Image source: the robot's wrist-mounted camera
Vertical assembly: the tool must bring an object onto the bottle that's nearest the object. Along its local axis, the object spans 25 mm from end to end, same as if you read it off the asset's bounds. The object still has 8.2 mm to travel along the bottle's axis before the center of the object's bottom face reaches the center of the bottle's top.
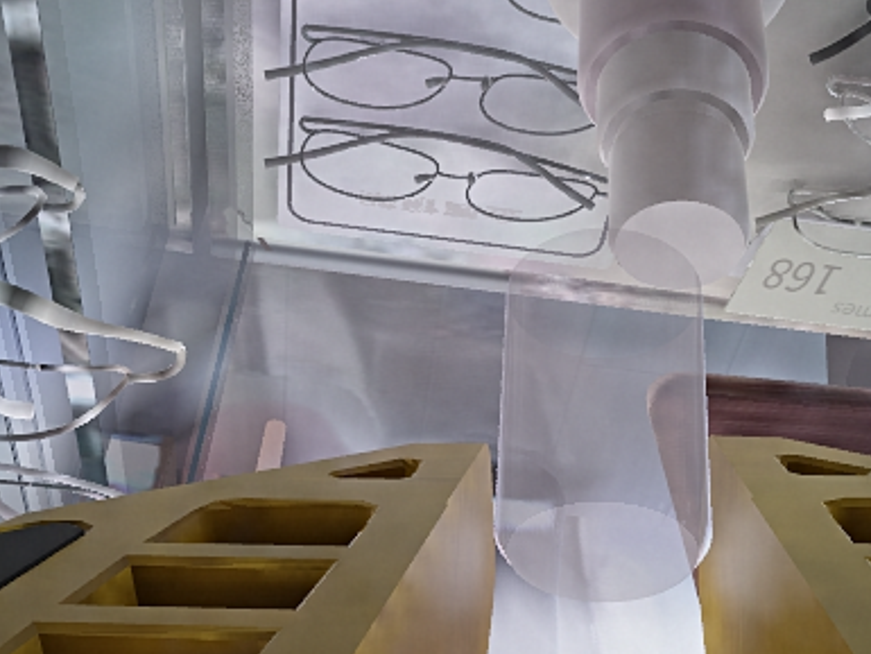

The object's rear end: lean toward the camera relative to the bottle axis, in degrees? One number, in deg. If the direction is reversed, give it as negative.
+1
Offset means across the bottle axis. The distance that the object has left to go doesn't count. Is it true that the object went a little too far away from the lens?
No
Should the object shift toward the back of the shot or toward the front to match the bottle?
Toward the back
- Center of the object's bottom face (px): x=603, y=296
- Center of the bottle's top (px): x=679, y=246
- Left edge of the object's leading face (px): x=506, y=298
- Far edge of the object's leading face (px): x=606, y=358
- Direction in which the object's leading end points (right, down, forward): [0.05, -0.76, 0.65]
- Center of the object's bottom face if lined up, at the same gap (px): x=682, y=317
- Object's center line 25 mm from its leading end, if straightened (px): x=601, y=555
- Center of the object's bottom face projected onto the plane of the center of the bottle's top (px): x=604, y=226
